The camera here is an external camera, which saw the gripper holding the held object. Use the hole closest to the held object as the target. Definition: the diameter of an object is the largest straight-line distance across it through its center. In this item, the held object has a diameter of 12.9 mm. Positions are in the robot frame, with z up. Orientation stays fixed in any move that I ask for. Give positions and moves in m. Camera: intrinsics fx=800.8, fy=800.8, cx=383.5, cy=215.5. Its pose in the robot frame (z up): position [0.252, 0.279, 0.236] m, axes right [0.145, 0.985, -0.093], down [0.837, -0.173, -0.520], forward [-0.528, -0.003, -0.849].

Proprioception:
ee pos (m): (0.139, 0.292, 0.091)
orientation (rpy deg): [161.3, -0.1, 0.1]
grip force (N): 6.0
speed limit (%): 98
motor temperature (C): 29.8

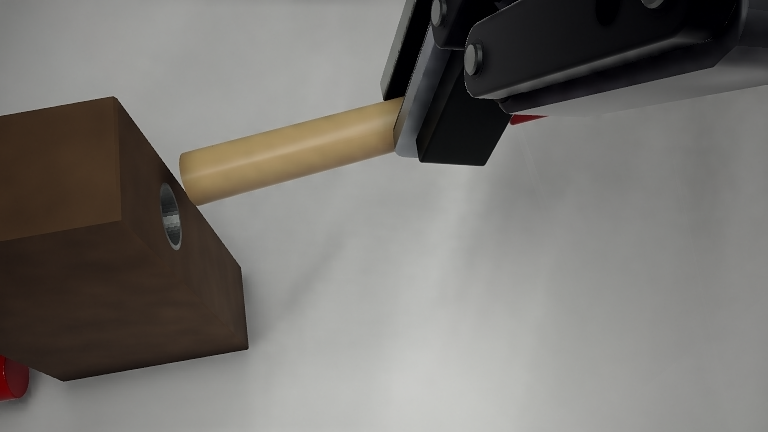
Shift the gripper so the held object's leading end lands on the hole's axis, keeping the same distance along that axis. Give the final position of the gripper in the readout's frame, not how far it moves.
(0.148, 0.292, 0.091)
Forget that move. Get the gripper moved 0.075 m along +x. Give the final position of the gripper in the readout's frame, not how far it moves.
(0.214, 0.292, 0.091)
